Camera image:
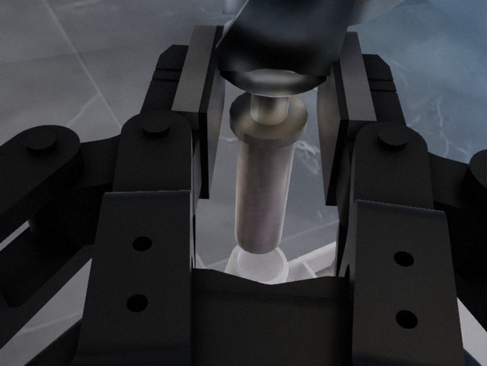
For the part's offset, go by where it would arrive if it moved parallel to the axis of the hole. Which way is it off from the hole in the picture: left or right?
Left
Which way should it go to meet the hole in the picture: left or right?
Right
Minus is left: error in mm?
-3.5 mm
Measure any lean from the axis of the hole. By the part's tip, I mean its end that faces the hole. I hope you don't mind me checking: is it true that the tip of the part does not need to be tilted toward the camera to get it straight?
No
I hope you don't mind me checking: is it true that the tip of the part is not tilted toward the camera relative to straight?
Yes
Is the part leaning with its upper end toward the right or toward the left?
Its upper end is leaning toward the left.
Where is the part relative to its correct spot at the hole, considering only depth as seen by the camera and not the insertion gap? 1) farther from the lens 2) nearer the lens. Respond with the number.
2
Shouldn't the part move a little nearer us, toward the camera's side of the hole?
No
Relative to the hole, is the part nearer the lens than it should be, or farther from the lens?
Nearer
